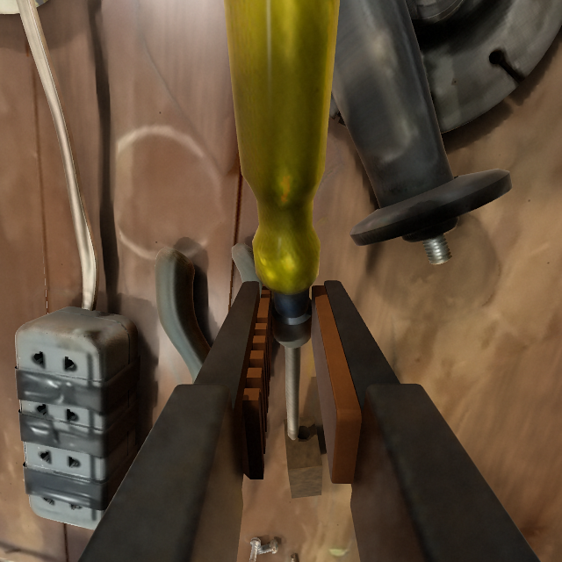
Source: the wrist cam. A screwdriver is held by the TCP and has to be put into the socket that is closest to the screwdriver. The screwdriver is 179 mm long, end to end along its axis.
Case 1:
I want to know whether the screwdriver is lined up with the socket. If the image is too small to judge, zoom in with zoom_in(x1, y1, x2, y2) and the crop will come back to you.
zoom_in(250, 390, 350, 490)
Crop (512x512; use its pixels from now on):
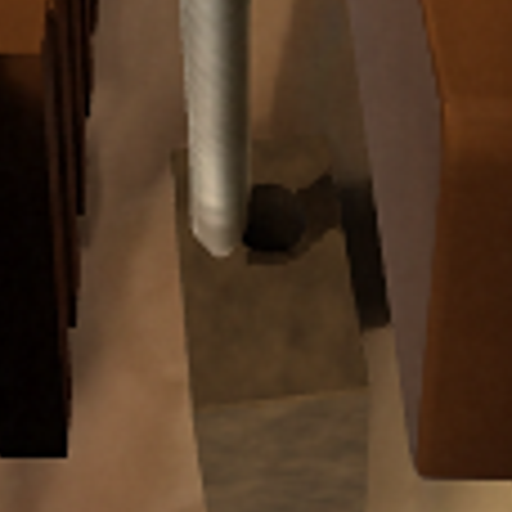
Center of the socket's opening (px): (267, 218)
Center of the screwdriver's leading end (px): (220, 246)
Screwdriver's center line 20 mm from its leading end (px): (221, 142)
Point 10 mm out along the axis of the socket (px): (264, 165)
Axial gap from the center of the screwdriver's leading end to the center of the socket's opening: 0.0070 m
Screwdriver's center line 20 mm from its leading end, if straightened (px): (208, 130)
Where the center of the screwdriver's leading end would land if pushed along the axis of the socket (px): (223, 281)
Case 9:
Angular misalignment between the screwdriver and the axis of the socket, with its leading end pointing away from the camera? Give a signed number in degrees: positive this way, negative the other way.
+3
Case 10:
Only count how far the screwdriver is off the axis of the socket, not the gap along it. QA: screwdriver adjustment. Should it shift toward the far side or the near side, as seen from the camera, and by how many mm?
Far side, 5.2 mm
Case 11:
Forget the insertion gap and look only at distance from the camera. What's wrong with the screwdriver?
Too close to the camera.
